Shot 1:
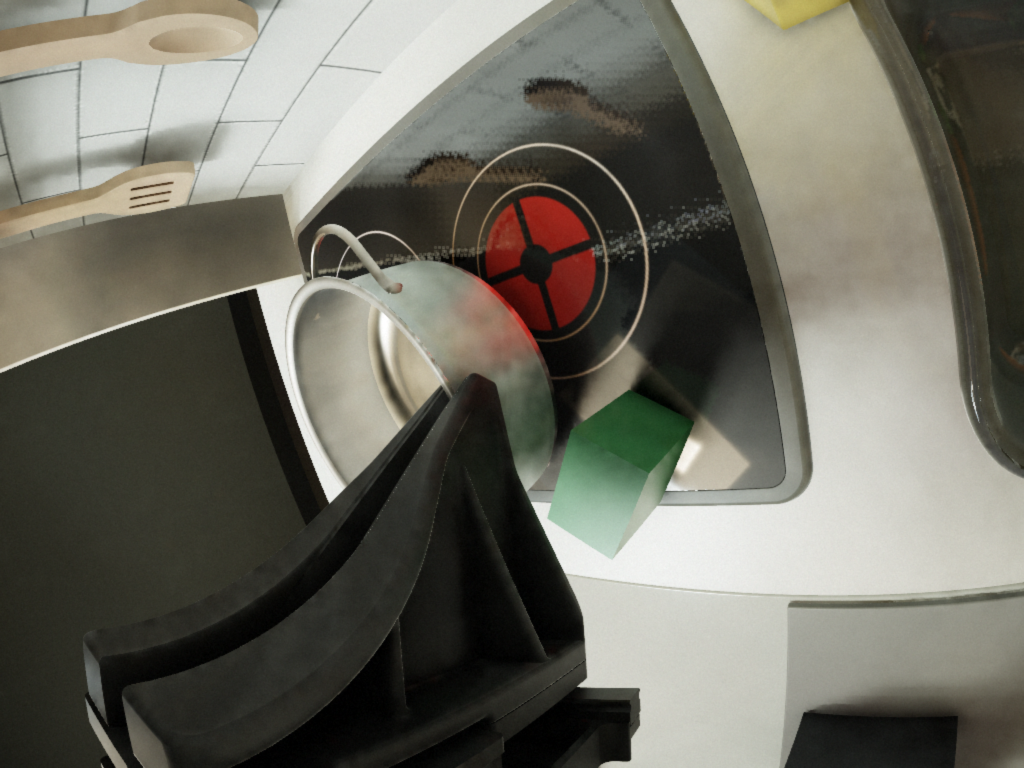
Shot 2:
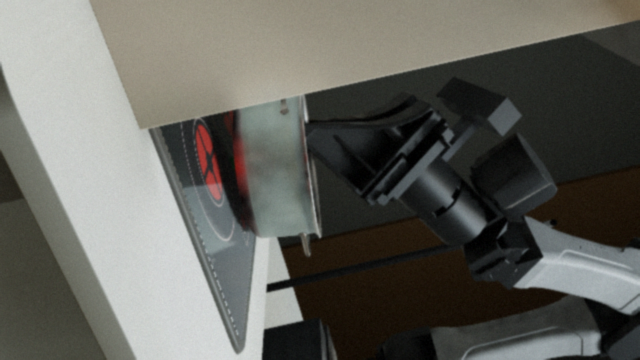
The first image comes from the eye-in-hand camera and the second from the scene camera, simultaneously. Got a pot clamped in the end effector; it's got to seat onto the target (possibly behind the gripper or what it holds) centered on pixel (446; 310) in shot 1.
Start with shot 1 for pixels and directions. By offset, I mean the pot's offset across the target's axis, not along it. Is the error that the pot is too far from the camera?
No

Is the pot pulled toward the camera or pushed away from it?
pulled

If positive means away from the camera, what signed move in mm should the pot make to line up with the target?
+5 mm

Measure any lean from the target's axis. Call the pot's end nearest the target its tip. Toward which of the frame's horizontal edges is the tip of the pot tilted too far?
Toward the top edge

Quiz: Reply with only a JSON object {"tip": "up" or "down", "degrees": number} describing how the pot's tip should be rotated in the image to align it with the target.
{"tip": "down", "degrees": 7}

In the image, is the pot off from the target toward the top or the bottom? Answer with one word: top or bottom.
bottom

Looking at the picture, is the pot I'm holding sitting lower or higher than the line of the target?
lower
